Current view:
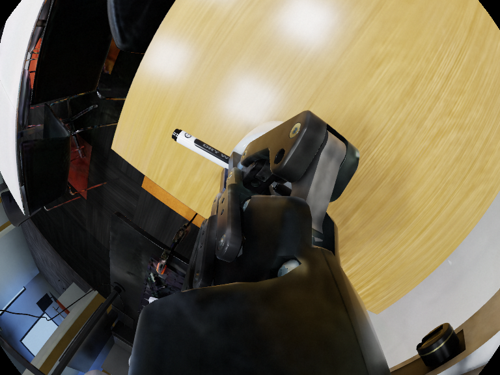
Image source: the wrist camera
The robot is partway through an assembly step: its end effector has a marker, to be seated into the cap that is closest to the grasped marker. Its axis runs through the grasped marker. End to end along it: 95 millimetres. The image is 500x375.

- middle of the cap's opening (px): (276, 186)
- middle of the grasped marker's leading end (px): (275, 190)
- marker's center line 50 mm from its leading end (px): (222, 159)
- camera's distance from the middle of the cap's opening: 17.8 cm
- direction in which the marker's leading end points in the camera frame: [0.86, 0.48, 0.17]

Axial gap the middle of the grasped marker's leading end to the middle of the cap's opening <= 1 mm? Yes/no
yes
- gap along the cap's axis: 0.0 mm
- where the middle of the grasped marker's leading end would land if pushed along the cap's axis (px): (275, 190)

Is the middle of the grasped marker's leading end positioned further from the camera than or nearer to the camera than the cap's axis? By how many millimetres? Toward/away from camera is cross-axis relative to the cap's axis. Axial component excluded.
Hard to tell from this view: somewhere between 26.0 mm nearer and 0.0 mm. I'd look again from closer, or from another side.

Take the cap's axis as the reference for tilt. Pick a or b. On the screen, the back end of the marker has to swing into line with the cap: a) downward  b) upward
b

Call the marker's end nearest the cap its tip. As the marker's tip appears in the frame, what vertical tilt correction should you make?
Tip tilted down

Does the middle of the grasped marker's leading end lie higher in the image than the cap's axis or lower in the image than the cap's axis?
lower
